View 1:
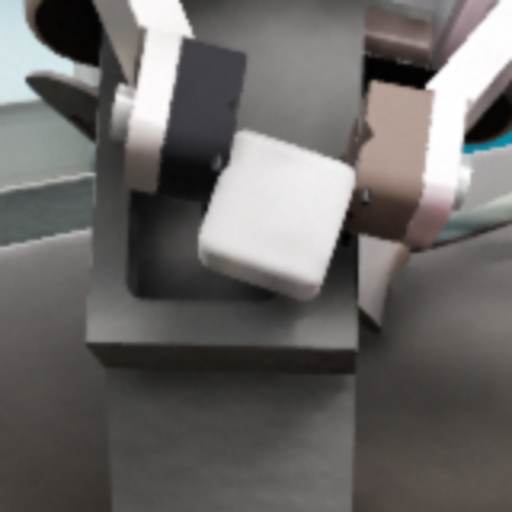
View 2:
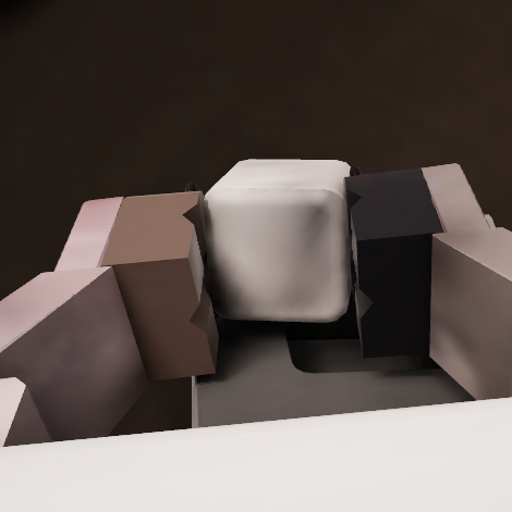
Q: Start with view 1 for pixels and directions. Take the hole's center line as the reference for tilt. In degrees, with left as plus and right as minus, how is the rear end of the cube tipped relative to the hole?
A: -3°
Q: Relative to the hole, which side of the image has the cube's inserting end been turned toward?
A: Left
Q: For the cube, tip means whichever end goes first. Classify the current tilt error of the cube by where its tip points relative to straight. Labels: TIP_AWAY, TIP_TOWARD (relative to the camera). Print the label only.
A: TIP_AWAY
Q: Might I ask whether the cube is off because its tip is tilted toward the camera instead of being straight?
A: No
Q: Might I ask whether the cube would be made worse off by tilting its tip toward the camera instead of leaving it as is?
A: No
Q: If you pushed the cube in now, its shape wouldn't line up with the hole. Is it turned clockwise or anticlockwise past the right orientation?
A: It's turned clockwise past it.
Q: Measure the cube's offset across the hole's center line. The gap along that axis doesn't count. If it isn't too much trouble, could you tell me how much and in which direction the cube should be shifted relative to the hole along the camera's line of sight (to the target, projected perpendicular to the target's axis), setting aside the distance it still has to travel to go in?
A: 4 mm away from the camera
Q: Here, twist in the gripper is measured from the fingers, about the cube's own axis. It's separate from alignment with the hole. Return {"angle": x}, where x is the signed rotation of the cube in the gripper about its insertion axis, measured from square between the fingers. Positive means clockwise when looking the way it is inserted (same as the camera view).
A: {"angle": 9}
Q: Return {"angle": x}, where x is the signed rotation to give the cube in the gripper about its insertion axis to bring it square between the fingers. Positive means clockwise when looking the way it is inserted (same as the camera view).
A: {"angle": -9}
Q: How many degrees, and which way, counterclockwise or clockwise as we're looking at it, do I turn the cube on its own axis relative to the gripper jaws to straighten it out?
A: 9 degrees counterclockwise
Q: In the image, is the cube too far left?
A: No
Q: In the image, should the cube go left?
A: Yes
